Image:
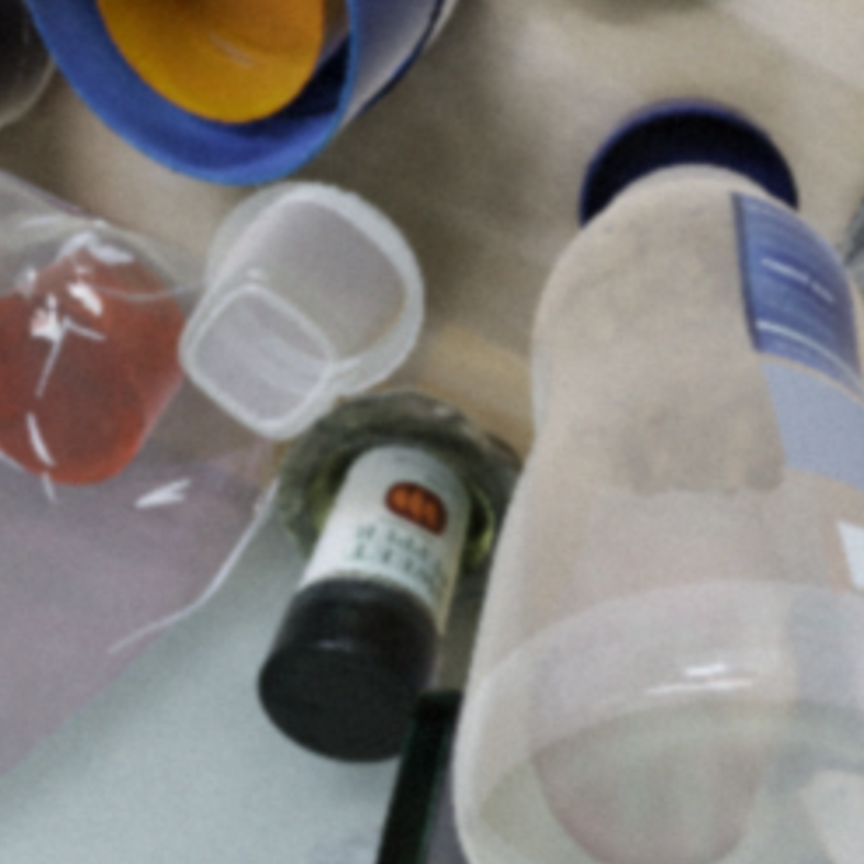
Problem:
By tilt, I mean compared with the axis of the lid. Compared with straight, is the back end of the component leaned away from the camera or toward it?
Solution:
Away from the camera
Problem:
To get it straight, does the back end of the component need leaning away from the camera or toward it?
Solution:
Toward the camera
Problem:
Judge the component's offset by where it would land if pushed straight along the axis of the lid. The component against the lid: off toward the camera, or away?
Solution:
away
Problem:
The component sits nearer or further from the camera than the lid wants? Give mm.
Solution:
Further, 12.3 mm.
